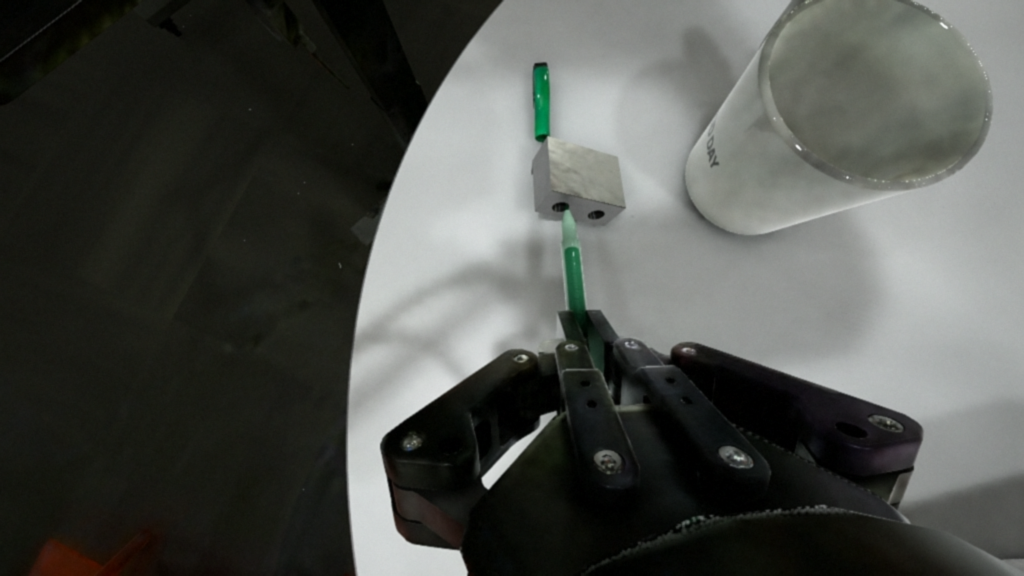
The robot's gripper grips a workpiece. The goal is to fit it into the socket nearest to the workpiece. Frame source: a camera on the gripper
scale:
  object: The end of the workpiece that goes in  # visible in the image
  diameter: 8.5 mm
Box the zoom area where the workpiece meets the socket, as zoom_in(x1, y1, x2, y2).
zoom_in(530, 170, 630, 270)
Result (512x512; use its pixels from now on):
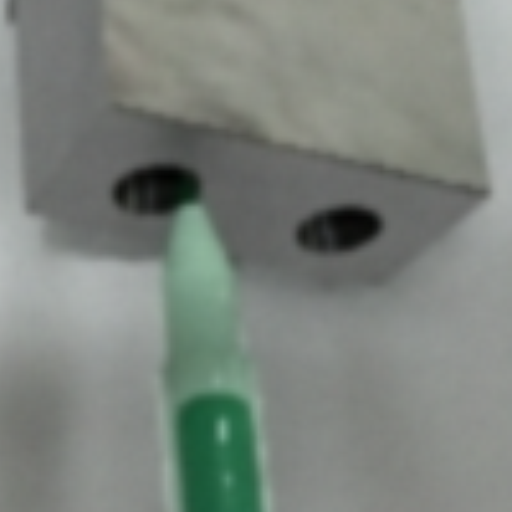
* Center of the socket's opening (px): (156, 190)
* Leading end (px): (186, 172)
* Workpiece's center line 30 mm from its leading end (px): (210, 415)
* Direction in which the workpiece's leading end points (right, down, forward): [-0.03, -0.93, 0.36]

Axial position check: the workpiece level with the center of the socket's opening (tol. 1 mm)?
Yes
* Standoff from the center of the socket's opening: 0 mm
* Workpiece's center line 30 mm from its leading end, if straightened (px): (207, 415)
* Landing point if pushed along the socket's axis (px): (185, 171)
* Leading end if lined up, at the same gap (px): (156, 191)
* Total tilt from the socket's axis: 0.5°
